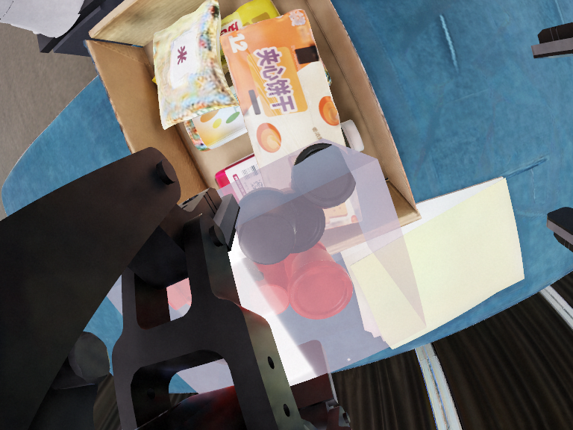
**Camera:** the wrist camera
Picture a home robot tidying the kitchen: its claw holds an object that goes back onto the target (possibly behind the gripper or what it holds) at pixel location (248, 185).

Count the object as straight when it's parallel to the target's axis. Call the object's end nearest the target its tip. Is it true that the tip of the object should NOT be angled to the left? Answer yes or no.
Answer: yes
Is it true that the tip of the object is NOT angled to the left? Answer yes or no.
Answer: no
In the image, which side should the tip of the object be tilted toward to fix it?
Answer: Right
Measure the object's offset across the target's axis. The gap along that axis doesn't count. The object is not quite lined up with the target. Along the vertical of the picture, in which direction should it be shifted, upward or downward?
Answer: Downward
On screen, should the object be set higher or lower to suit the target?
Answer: lower
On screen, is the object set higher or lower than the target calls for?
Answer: higher
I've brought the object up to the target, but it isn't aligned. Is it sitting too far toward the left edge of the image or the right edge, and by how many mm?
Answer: The right edge, 53 mm
